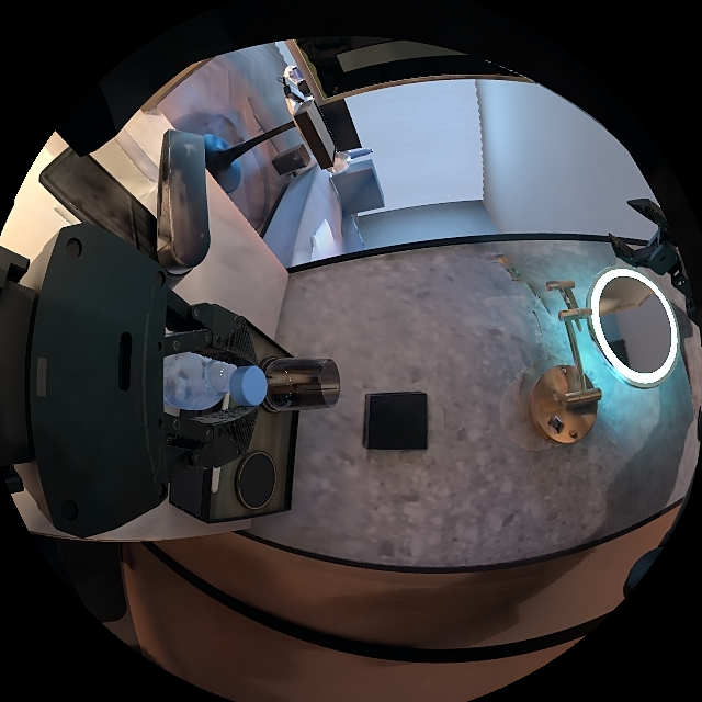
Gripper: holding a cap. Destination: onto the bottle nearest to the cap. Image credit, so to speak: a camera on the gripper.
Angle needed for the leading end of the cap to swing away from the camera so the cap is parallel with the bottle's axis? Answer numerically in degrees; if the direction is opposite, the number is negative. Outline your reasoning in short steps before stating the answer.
If it were straight, the cap would be seen about 47° from end-on
It's seen about 47° from end-on
Its tail end leans 47 - 47 = 0°
=> 0
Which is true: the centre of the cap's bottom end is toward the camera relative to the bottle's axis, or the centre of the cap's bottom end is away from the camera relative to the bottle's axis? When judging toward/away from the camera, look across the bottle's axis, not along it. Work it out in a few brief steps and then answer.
Leading end at (242, 386), bottle at (228, 375)
Gap along the axis ≈ 11.2 mm
Pushed straight on, it lands at (232, 386)
Its miss has a component of 4.3 px away from the camera
Scale that way ≈ 0.86 px/mm
Offset = 4.3 / 0.86 = 5.0 mm
=> away
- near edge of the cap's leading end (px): (229, 386)
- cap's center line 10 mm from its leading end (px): (252, 385)
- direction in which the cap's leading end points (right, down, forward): [-0.95, 0.08, 0.31]
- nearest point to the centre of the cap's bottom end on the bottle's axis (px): (237, 375)
